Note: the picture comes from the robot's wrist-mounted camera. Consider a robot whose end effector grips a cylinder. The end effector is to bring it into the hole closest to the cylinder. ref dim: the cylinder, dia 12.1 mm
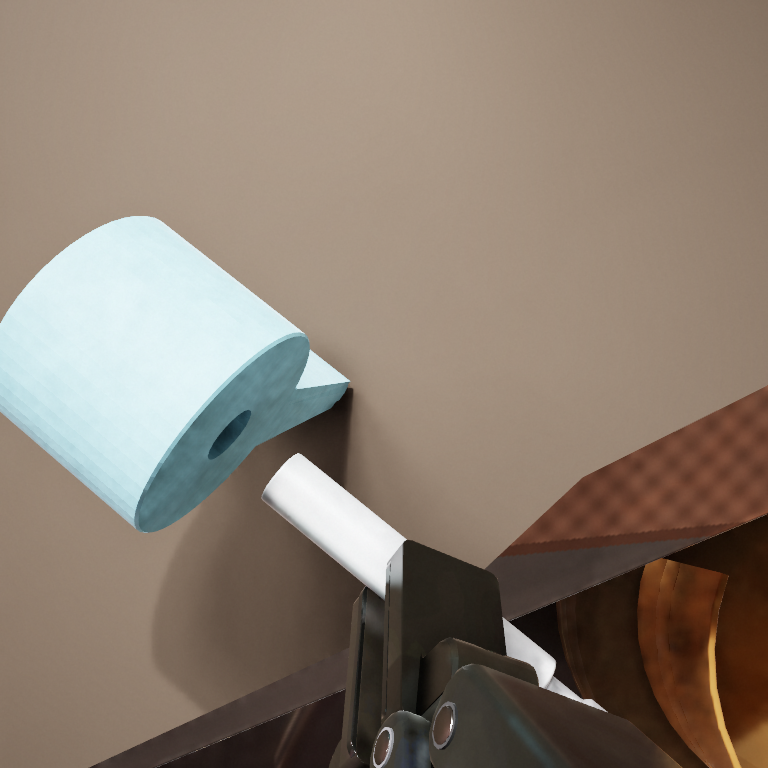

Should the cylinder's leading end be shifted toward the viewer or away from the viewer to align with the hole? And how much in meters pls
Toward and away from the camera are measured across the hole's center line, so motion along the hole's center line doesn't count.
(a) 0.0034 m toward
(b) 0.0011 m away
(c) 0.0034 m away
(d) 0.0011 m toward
a
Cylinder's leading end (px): (280, 475)
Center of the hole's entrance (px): (229, 434)
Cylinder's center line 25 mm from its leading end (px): (374, 552)
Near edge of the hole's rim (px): (223, 429)
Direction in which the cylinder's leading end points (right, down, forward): [-0.78, -0.61, 0.14]
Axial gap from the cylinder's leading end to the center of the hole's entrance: 0.0128 m
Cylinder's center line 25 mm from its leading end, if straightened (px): (374, 553)
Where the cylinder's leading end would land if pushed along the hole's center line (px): (233, 437)
